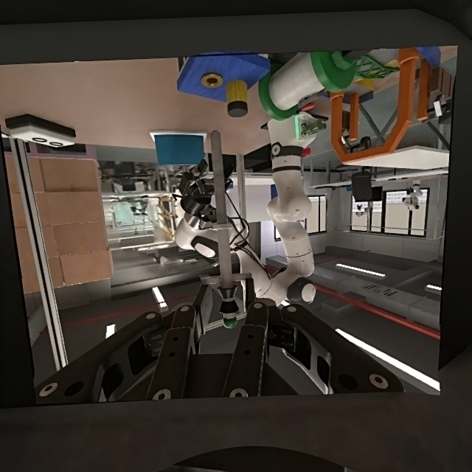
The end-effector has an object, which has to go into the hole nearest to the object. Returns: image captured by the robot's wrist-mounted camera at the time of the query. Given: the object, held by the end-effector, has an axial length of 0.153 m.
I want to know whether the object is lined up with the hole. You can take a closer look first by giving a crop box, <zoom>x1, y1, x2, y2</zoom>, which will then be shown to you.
<zoom>140, 40, 280, 180</zoom>
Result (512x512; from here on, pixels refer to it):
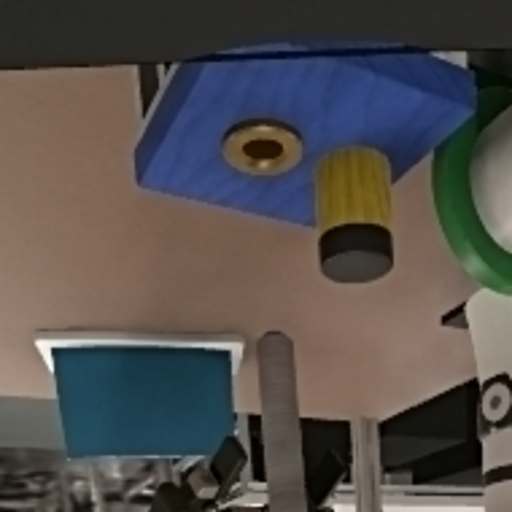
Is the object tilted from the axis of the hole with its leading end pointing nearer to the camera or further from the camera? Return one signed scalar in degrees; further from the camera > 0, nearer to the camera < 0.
8
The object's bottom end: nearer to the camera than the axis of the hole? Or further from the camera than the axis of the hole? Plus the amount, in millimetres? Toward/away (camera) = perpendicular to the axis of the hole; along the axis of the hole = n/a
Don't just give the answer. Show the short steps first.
Leading end at (274, 335), hole at (263, 153)
Gap along the axis ≈ 37.4 mm
Pushed straight in, it lands at (261, 142)
Its miss has a component of 11.8 px nearer to the camera
Scale that way ≈ 2.87 px/mm
Offset = 11.8 / 2.87 = 4.1 mm
So: nearer, 4.1 mm
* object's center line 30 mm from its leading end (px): (285, 476)
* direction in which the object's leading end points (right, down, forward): [-0.08, -1.00, 0.00]
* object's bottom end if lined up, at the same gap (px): (275, 342)
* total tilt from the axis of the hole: 8°
